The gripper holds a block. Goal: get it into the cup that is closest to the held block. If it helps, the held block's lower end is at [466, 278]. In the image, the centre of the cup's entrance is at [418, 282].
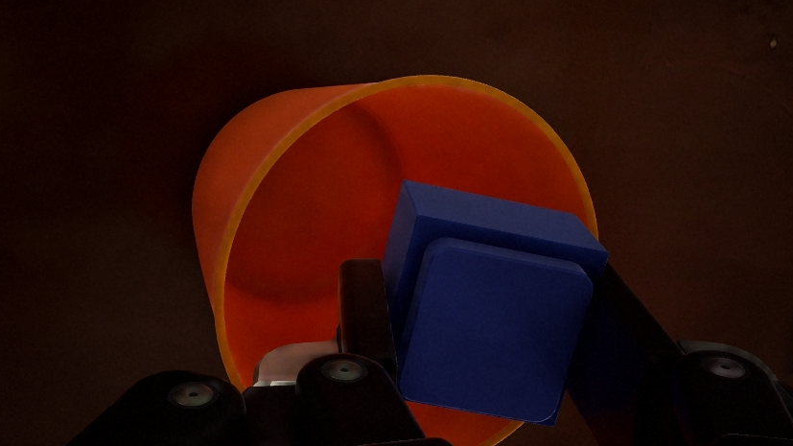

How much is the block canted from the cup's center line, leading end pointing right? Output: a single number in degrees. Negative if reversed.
+15
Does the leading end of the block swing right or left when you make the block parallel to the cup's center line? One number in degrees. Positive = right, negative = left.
-15
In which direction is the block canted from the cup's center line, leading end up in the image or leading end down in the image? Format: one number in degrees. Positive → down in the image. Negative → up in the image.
-6
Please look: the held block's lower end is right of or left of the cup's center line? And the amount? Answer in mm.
right, 5.9 mm
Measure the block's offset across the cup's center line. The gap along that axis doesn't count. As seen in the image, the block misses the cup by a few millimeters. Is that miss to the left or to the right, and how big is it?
To the right, 5.9 mm
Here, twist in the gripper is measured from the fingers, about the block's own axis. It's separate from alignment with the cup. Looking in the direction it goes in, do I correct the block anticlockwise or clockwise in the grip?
anticlockwise
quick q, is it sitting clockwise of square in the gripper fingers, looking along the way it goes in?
yes
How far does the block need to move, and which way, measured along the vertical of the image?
2.6 mm toward the bottom
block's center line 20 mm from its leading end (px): [490, 327]
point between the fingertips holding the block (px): [469, 306]
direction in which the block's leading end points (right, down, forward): [-0.05, -0.28, 0.96]
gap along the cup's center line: 8.1 mm
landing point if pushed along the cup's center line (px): [447, 266]
